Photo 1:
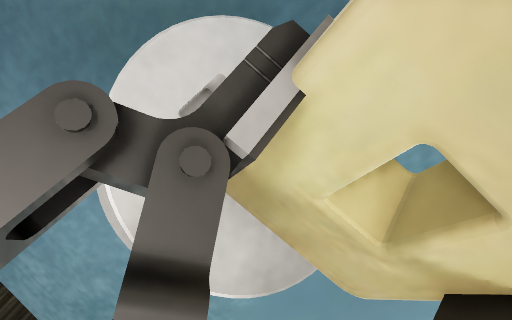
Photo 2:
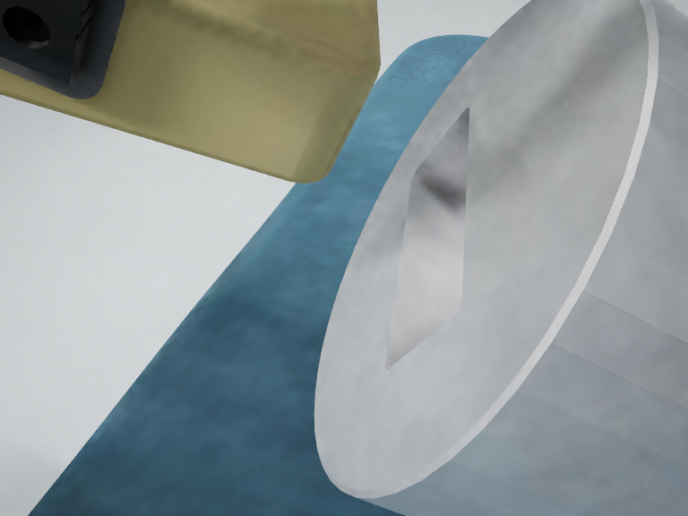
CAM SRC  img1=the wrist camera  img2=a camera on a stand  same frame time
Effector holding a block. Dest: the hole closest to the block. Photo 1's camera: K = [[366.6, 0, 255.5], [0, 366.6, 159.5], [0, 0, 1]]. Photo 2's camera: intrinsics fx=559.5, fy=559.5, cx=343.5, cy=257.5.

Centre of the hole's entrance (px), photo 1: (253, 149)
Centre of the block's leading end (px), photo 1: (297, 207)
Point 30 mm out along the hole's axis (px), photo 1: (286, 137)
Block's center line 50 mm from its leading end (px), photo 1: (391, 171)
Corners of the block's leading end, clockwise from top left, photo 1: (255, 126), (371, 228), (341, 291), (210, 182)
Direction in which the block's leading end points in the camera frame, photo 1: [-0.39, 0.30, 0.87]
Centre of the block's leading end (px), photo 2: (355, 55)
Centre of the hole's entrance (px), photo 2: (430, 225)
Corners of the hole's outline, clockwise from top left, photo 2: (469, 103), (461, 309), (383, 373), (412, 174)
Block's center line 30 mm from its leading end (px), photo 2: (233, 7)
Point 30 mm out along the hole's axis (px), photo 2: (327, 173)
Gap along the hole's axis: 36 mm
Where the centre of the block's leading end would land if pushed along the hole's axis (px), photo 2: (480, 126)
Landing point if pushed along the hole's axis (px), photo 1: (254, 209)
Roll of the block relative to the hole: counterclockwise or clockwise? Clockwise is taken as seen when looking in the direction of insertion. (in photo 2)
Counterclockwise
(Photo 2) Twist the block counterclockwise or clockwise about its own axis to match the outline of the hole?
Clockwise
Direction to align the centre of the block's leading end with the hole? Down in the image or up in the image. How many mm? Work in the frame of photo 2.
Down, 28 mm
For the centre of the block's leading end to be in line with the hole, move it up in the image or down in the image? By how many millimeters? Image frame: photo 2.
Down, 28 mm
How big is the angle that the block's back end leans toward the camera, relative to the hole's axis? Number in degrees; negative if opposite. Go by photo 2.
4
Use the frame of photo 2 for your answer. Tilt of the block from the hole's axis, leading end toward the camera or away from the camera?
Away
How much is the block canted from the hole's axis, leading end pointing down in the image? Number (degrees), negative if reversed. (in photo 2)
-8
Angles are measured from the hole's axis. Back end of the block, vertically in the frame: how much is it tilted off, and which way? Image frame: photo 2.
8°, down
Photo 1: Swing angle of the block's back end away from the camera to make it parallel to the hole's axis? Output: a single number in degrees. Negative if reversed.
1
